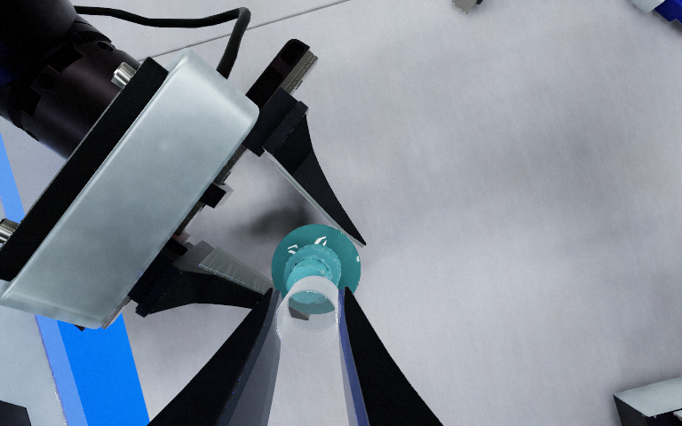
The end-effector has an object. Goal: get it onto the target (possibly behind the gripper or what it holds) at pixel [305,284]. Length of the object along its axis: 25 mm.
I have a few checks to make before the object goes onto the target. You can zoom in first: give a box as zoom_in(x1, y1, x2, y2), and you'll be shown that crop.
zoom_in(250, 230, 370, 350)
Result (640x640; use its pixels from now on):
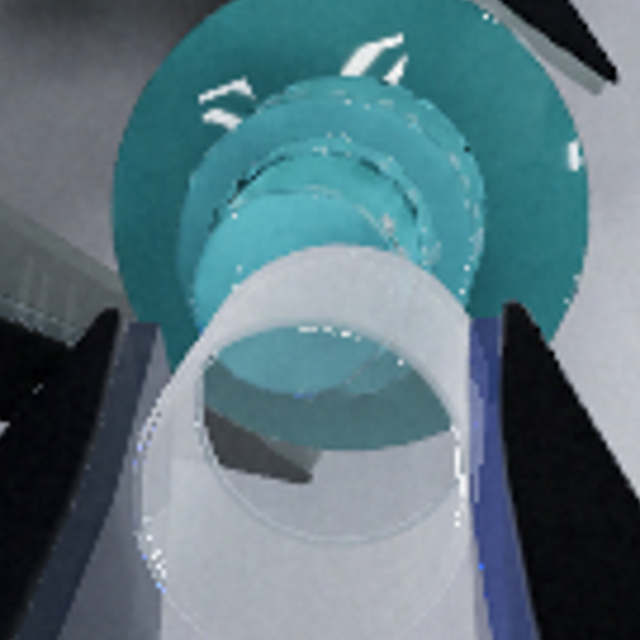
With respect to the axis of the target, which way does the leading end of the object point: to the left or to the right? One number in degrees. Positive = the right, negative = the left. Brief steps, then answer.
Leading end at [341, 394]
20 mm back along its center line: [311, 470]
If it were straight, that would be at [308, 475]
The difference has a component of 3.3 px to the right
At about 17.2 px/mm, that's 3.3 / 17.2 = 0.2 mm
Its tail end leans asin(0.2 / 20) = 1° that way, so its leading end points to the left
Final answer: -1
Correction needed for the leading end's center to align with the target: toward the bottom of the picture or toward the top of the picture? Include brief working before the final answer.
Leading end at [341, 394], target at [295, 293]
Gap along the axis ≈ 1.8 mm
Pushed straight on, it lands at [343, 388]
Its miss has a component of 95.0 px toward the bottom of the picture
Scale that way ≈ 14.36 px/mm
Offset = 95.0 / 14.36 = 6.6 mm
Final answer: up
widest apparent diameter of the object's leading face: 301 px
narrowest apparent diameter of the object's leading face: 295 px
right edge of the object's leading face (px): [489, 394]
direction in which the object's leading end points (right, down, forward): [0.01, 0.05, 1.00]
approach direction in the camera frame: [0.02, 0.03, 1.00]
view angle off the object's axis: 13 degrees
